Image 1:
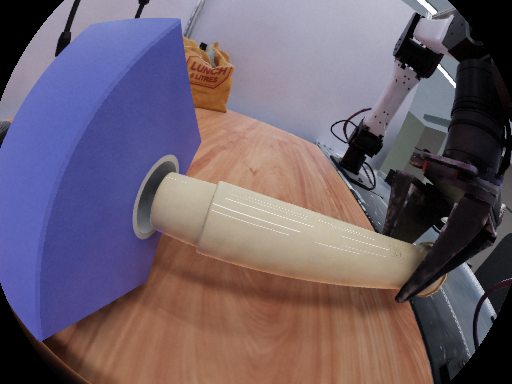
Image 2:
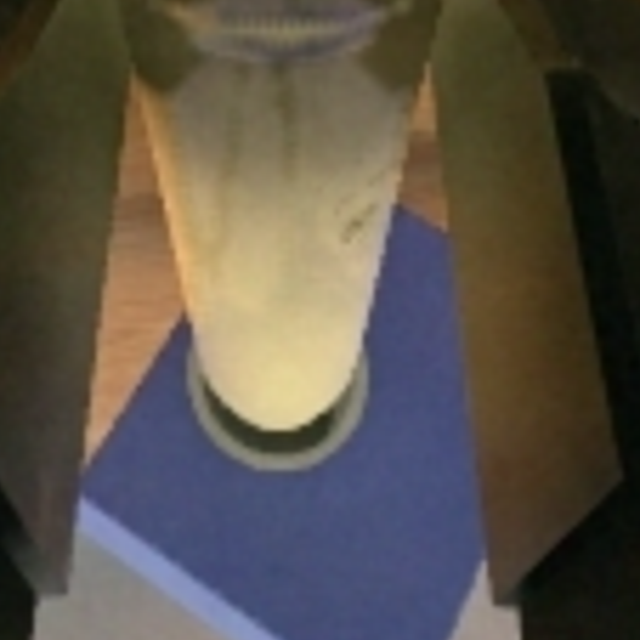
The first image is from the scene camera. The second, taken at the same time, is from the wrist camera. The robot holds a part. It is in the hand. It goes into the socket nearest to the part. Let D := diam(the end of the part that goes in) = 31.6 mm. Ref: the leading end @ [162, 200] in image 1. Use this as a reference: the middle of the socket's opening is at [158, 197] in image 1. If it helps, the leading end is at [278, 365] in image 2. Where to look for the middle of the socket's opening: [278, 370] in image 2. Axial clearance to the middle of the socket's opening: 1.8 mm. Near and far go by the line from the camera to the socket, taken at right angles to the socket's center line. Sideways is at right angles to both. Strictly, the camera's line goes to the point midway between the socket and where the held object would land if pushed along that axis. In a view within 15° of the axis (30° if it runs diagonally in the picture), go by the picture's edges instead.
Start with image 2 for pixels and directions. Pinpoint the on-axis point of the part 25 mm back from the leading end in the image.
[278, 331]
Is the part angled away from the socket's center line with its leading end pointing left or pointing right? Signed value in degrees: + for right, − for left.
6
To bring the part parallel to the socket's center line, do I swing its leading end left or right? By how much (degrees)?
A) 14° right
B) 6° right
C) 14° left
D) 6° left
D
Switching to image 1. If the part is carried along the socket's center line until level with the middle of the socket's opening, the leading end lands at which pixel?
[158, 198]
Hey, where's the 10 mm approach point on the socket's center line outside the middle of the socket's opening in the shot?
[178, 206]
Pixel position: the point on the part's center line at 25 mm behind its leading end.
[217, 219]
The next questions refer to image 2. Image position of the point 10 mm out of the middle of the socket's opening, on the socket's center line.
[283, 357]
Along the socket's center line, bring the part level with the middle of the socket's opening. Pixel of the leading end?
[277, 367]
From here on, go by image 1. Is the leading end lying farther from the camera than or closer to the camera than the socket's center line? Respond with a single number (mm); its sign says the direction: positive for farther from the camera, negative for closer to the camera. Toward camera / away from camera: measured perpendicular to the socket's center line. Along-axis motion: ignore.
0.4
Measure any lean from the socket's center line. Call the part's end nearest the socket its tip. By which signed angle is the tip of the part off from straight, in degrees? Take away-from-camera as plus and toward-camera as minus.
-5°
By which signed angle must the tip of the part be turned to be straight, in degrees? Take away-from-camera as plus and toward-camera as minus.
+5°
